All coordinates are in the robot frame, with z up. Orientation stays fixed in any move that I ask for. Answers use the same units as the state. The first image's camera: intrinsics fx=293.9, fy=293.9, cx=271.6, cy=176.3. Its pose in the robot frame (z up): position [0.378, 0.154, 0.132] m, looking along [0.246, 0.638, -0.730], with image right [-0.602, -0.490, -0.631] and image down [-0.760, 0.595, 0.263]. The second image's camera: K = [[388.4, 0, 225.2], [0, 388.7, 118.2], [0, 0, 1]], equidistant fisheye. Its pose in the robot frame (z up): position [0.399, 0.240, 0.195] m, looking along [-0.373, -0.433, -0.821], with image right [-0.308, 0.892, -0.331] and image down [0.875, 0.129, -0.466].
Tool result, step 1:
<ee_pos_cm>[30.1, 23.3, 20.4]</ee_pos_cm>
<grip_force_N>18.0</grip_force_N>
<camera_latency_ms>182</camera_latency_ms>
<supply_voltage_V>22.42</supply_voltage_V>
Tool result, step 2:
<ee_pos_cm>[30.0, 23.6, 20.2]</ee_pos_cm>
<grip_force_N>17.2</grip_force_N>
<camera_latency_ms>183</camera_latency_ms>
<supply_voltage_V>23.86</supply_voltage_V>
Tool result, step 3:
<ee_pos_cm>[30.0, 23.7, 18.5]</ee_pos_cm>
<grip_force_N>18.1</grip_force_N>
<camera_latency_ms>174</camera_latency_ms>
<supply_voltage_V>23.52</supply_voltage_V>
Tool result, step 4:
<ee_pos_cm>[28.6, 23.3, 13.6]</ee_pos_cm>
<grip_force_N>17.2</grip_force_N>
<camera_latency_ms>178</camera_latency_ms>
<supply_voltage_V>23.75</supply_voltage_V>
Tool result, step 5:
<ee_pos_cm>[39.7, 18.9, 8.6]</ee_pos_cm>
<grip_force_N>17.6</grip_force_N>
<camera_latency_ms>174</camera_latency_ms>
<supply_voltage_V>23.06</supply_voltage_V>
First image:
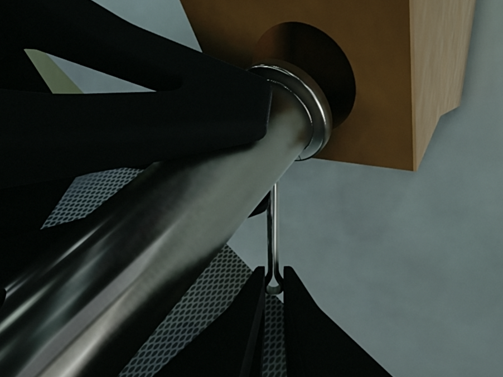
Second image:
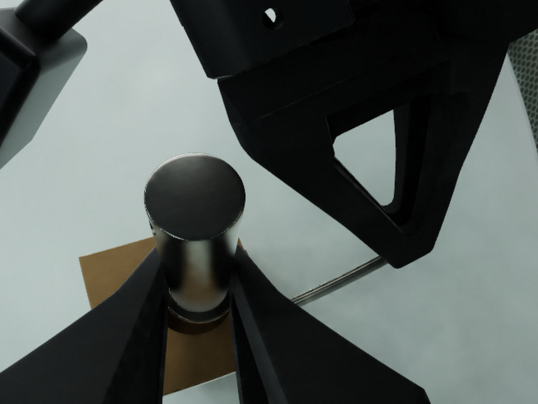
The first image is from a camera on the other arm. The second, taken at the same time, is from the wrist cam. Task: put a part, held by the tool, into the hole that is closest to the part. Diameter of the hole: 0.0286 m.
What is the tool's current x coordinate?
39.7
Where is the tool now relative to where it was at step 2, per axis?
[9.7, -4.7, -11.6]
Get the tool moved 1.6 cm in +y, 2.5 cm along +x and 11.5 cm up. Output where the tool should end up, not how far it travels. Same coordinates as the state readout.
[42.2, 20.5, 20.1]
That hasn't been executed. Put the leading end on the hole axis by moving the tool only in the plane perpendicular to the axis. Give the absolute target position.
[39.8, 18.7, 8.7]
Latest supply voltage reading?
23.06 V
